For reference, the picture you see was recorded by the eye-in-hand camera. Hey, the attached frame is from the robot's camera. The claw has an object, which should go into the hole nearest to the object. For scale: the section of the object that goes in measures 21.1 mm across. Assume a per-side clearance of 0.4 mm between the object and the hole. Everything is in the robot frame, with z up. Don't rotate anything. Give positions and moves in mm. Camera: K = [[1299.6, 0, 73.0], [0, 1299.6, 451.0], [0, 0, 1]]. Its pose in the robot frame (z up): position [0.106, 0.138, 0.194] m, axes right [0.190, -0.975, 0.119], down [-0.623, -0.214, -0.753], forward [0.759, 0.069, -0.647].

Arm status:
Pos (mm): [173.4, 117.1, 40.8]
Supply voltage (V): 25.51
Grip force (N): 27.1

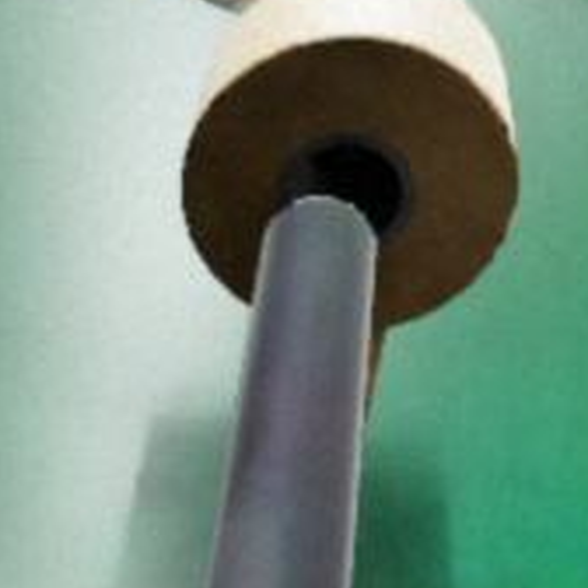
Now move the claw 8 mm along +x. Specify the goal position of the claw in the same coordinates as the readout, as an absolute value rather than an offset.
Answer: [181.4, 117.1, 40.8]
